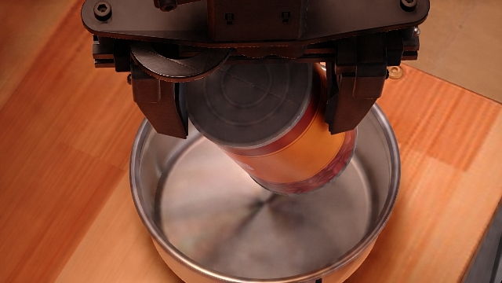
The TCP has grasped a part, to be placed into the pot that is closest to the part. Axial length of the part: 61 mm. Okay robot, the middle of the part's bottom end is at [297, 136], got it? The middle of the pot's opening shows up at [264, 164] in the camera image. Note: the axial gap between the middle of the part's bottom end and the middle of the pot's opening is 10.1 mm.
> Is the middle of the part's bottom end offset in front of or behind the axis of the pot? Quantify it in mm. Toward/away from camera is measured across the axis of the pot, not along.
Behind, 6 mm
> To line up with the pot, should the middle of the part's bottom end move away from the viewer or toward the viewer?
Toward
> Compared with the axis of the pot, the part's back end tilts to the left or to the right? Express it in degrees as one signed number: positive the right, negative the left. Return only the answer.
-17
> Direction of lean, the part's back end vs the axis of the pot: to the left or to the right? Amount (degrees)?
Left, 17 degrees
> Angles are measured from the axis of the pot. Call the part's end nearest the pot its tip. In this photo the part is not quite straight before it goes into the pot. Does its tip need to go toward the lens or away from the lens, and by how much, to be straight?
Toward the lens, 15°
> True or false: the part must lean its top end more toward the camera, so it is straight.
False
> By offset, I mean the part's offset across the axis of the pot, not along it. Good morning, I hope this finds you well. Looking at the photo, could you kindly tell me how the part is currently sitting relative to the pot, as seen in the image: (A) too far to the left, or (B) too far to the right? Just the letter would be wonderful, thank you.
B
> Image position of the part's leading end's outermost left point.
[238, 141]
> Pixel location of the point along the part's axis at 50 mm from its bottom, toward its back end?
[256, 92]
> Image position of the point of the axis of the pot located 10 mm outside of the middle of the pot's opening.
[264, 149]
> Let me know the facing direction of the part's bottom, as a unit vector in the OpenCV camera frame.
[0.30, 0.29, 0.91]
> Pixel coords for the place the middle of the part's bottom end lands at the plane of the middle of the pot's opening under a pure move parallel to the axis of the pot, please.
[297, 151]
